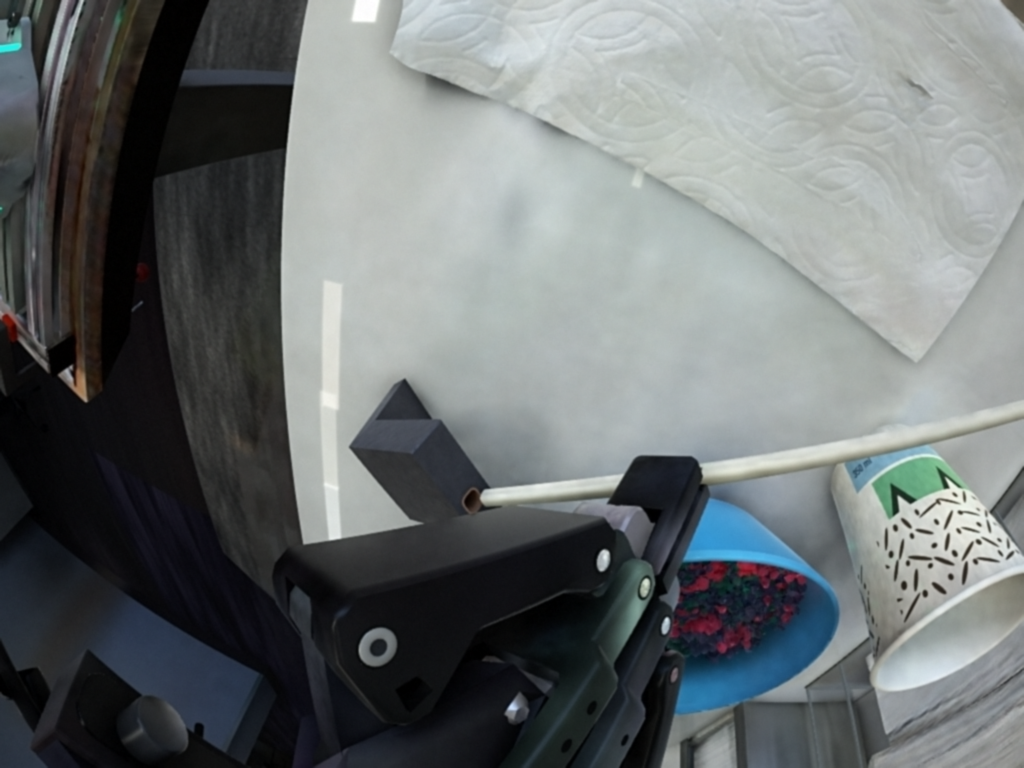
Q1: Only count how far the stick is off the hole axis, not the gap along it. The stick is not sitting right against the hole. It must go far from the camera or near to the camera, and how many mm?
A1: Near to the camera, by 2.8 mm.
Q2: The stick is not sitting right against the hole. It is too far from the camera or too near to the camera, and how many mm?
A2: Too far from the camera, by 2.8 mm.
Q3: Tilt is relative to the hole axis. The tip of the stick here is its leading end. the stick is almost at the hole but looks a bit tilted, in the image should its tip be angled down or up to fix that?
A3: its tip should be angled up.
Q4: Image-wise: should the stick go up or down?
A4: Down
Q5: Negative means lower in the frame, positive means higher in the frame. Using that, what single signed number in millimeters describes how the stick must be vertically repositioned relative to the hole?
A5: -1.9 mm
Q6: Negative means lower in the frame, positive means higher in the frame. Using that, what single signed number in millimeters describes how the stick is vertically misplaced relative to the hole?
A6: +1.9 mm
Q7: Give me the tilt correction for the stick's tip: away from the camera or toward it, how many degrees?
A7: Away from the camera, 6.3°
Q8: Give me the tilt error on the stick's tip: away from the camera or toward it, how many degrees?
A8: Toward the camera, 6.3°
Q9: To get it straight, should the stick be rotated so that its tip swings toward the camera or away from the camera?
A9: Away from the camera
